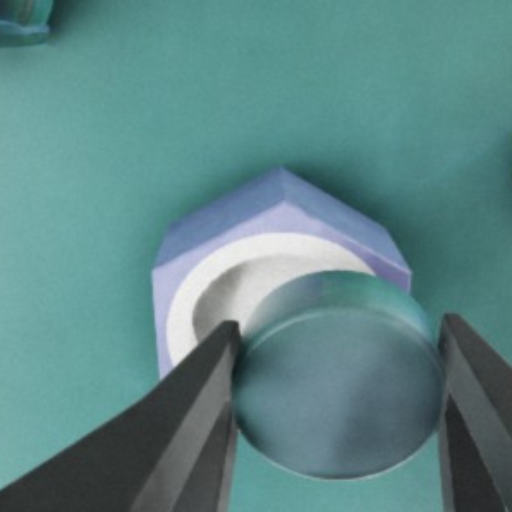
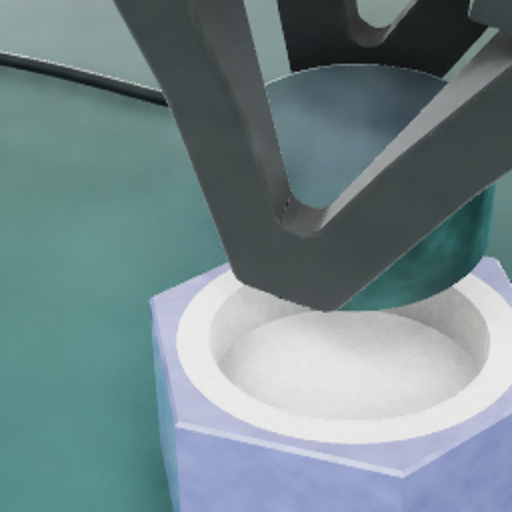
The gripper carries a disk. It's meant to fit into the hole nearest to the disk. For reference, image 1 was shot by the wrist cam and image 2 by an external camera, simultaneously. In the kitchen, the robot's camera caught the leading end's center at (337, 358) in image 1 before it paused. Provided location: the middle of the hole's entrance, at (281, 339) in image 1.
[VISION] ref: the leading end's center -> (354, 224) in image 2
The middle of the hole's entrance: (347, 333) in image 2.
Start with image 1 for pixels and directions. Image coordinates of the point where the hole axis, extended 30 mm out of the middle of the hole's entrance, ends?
(290, 427)
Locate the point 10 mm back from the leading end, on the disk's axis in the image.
(338, 387)
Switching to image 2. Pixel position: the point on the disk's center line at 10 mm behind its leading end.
(353, 167)
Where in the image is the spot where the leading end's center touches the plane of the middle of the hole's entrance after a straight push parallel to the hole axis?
(352, 292)
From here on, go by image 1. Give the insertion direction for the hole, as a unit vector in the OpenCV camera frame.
[-0.12, -0.28, 0.95]
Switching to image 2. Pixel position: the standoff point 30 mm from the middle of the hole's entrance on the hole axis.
(351, 145)
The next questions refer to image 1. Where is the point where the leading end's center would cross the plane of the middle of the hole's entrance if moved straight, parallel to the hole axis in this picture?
(330, 329)
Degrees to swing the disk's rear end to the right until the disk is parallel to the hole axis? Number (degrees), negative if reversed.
7
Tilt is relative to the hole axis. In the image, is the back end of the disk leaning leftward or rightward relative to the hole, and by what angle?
Leftward, 7°
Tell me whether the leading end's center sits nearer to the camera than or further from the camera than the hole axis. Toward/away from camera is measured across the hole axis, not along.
Nearer
